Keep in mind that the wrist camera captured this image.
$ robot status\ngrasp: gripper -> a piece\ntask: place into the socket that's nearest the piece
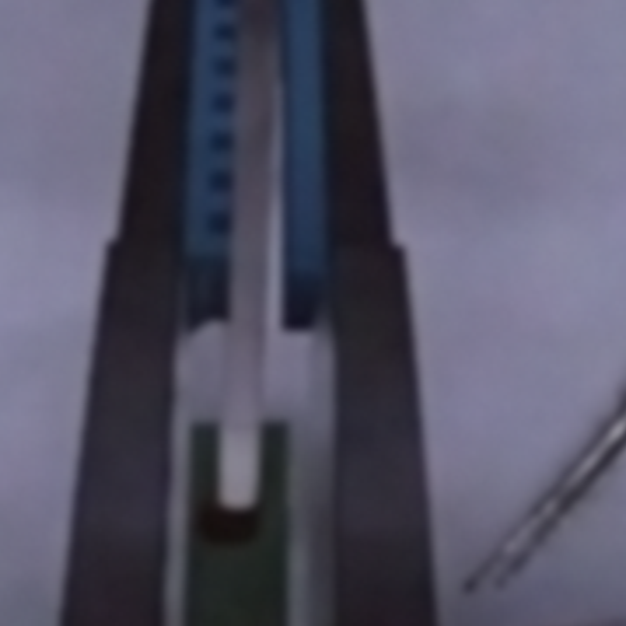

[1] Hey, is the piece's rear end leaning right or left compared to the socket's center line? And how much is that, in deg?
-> Right, 4°
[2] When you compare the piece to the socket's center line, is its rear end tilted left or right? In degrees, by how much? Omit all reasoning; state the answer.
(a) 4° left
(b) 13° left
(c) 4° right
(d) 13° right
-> c
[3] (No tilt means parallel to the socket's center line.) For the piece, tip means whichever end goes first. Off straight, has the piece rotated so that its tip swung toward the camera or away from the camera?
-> Away from the camera
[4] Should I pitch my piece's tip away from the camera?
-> No.
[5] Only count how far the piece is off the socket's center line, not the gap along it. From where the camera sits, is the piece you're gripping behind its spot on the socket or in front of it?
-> Behind
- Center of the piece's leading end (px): (238, 494)
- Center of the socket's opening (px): (229, 518)
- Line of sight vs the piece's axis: 33°
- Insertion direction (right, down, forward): [0.08, 0.81, 0.58]
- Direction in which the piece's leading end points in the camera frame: [0.00, 0.79, 0.62]
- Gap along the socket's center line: 0.002 m
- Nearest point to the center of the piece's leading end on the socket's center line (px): (228, 513)
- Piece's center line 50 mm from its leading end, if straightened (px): (219, 313)
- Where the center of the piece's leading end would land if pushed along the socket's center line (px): (238, 499)
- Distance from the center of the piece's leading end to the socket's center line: 0.005 m
